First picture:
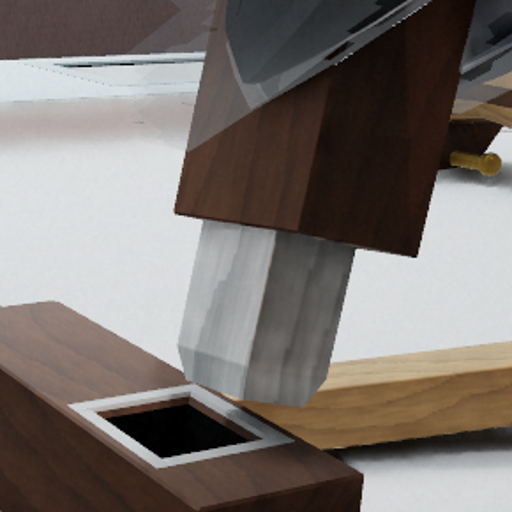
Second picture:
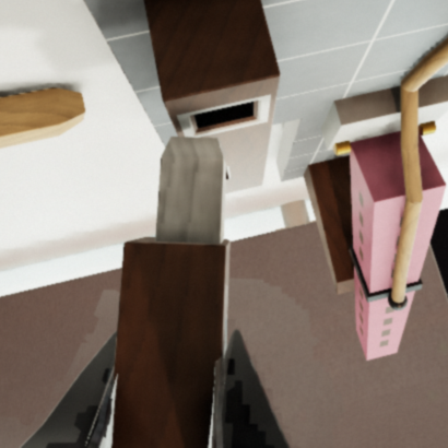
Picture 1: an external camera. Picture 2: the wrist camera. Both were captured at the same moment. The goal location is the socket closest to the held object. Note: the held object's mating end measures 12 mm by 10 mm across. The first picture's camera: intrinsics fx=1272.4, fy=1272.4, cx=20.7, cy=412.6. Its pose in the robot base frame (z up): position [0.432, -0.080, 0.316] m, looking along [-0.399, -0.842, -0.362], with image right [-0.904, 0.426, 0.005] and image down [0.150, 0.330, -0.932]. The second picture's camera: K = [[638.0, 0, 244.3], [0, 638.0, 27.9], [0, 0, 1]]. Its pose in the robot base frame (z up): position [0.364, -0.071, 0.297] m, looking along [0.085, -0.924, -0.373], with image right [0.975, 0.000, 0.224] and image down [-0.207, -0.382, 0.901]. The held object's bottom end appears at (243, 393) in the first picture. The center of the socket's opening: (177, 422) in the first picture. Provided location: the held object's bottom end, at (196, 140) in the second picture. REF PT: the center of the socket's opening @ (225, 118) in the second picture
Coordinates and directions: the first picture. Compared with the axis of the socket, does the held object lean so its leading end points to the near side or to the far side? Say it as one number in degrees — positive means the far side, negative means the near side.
-14

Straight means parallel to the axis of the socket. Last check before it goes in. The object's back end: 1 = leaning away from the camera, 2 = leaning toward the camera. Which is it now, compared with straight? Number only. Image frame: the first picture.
1

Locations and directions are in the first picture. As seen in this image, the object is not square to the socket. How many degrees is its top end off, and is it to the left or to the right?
8 degrees, to the right

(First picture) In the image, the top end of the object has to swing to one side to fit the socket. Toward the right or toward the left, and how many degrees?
Toward the left, 8°

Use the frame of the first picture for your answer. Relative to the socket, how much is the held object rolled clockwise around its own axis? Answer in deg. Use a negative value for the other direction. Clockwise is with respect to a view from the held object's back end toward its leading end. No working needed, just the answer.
-1

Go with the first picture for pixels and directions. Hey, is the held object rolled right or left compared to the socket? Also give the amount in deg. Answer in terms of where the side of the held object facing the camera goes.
right, 1 degree
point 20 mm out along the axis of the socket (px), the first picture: (188, 226)
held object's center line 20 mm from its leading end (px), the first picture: (287, 192)
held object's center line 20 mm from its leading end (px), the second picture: (189, 267)
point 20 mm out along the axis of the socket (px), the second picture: (251, 235)
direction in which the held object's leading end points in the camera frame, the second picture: [0.03, -0.96, 0.28]
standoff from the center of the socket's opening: 3.3 mm
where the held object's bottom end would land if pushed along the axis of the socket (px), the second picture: (192, 121)
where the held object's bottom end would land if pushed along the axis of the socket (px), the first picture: (241, 423)

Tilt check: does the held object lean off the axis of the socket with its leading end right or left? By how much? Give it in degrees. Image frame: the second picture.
right, 15 degrees
